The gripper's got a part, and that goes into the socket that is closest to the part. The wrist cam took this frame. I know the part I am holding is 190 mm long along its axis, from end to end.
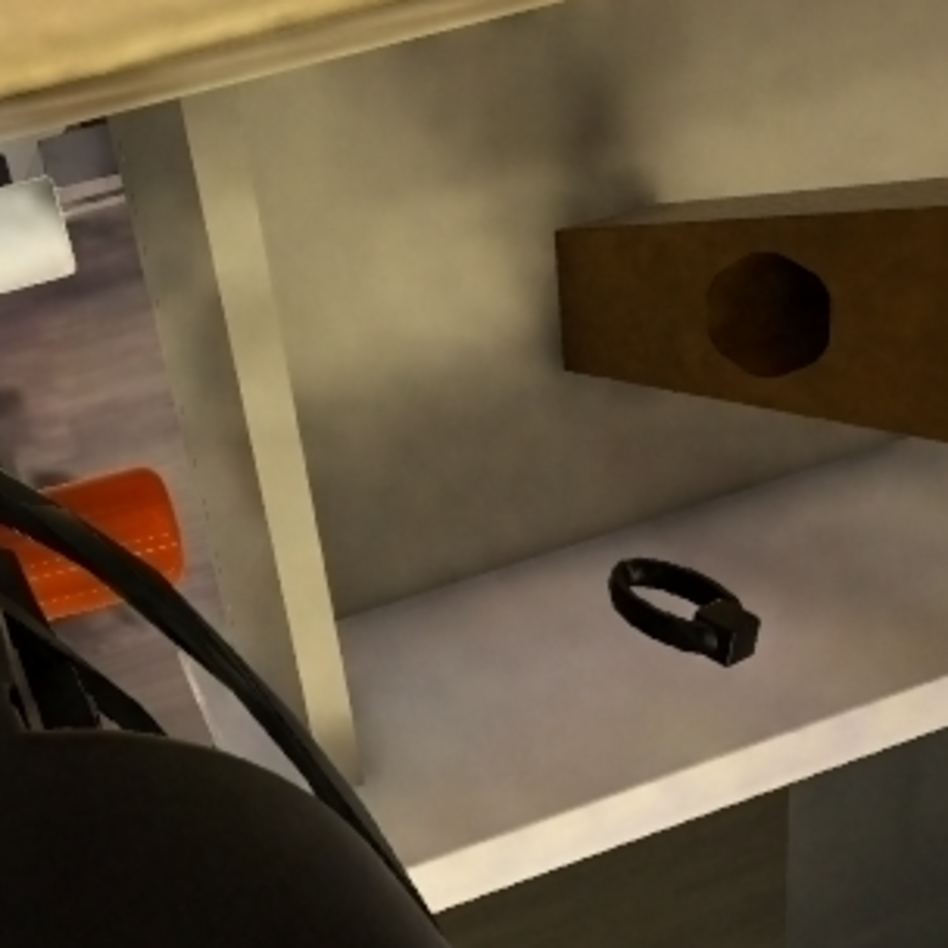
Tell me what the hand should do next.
Tilt the part's back end 2° down in the image, pivoting on its leading end. Move the part 10 mm up in the image and 3 mm away from the camera. Then slide it straight in.
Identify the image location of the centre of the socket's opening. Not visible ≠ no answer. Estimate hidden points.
[763, 315]
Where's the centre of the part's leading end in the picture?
[172, 524]
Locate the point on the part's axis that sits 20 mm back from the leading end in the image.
[88, 544]
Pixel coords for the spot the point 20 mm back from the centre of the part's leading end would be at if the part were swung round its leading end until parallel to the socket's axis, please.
[89, 547]
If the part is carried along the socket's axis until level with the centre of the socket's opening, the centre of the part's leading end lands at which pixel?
[789, 350]
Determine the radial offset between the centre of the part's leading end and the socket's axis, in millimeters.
11
